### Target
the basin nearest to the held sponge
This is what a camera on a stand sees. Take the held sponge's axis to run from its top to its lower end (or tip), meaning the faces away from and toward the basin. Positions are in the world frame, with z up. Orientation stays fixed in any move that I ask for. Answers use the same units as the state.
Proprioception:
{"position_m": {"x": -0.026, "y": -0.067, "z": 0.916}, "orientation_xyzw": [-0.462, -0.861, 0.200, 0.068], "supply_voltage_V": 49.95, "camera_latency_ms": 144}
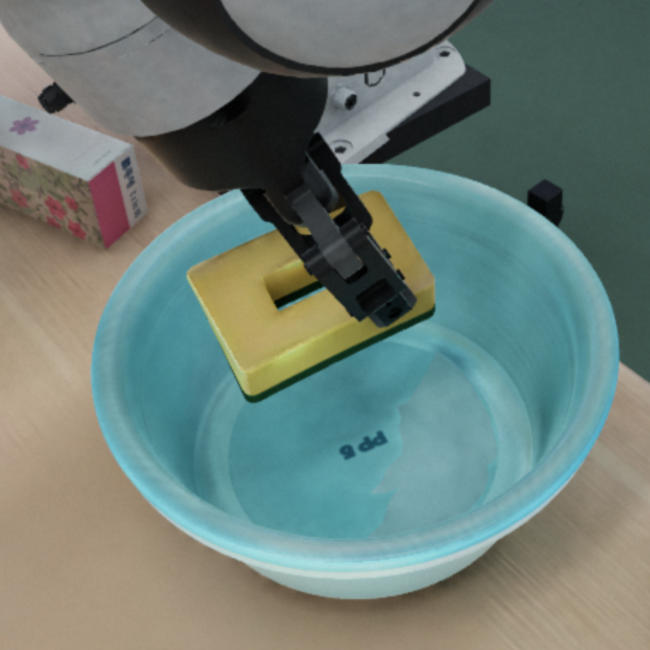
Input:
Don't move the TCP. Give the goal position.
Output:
{"x": -0.026, "y": -0.067, "z": 0.916}
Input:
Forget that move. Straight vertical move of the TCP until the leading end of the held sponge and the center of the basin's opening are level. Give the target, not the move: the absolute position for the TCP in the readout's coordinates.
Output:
{"x": -0.026, "y": -0.067, "z": 0.906}
